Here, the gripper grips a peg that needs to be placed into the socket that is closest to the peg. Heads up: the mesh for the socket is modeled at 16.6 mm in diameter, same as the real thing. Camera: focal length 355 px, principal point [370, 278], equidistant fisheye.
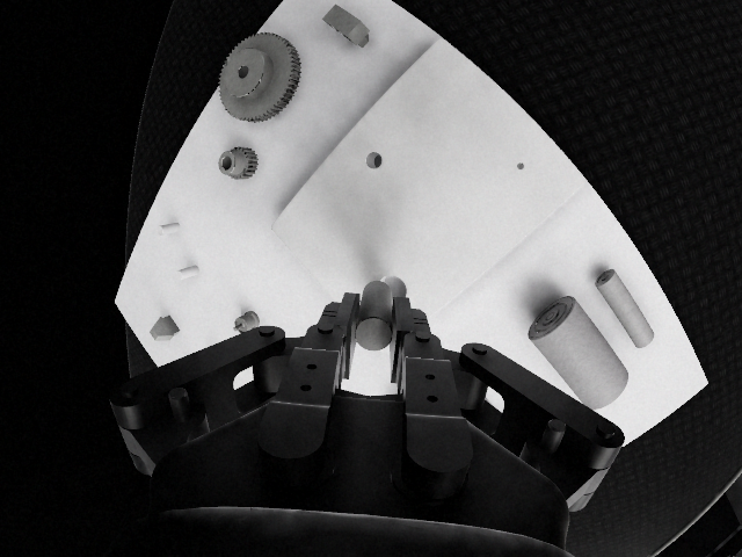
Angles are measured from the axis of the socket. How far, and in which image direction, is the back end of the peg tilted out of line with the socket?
16° to the right
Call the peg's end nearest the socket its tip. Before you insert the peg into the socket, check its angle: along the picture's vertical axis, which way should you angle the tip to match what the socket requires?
Down
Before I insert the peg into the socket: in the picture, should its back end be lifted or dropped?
Lifted
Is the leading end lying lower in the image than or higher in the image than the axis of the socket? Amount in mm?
Higher, 0.5 mm
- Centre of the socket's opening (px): [391, 290]
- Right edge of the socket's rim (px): [406, 291]
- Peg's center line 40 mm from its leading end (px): [374, 325]
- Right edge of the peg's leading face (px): [391, 294]
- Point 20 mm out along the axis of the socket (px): [381, 301]
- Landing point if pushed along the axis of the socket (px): [383, 288]
